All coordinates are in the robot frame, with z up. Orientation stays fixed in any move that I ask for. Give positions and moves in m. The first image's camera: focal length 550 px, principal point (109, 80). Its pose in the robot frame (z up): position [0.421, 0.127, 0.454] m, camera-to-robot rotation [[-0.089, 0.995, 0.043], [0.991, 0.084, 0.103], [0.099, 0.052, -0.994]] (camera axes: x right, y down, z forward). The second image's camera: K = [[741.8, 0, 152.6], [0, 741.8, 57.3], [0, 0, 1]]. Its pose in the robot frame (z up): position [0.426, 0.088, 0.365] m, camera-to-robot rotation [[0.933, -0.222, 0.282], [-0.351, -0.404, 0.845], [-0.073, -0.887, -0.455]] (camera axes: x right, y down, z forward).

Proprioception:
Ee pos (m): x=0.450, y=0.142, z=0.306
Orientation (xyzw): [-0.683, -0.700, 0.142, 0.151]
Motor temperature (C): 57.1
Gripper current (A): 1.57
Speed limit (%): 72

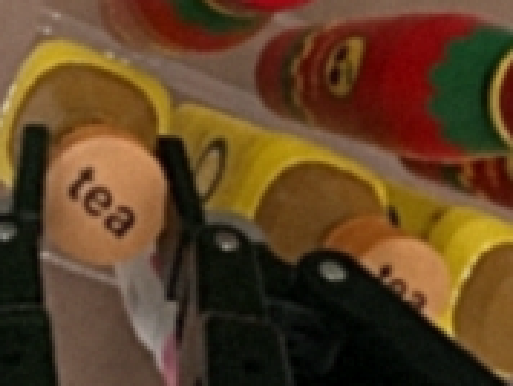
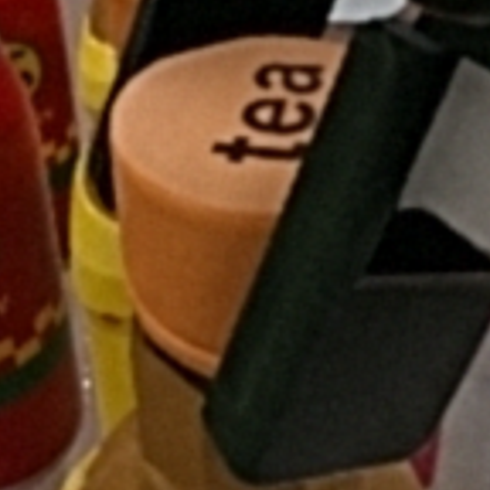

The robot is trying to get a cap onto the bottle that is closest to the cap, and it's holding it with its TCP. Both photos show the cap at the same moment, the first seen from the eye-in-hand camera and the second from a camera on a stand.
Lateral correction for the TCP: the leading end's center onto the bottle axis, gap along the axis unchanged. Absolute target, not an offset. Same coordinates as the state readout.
x=0.446, y=0.140, z=0.306

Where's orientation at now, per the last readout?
[-0.683, -0.700, 0.142, 0.151]
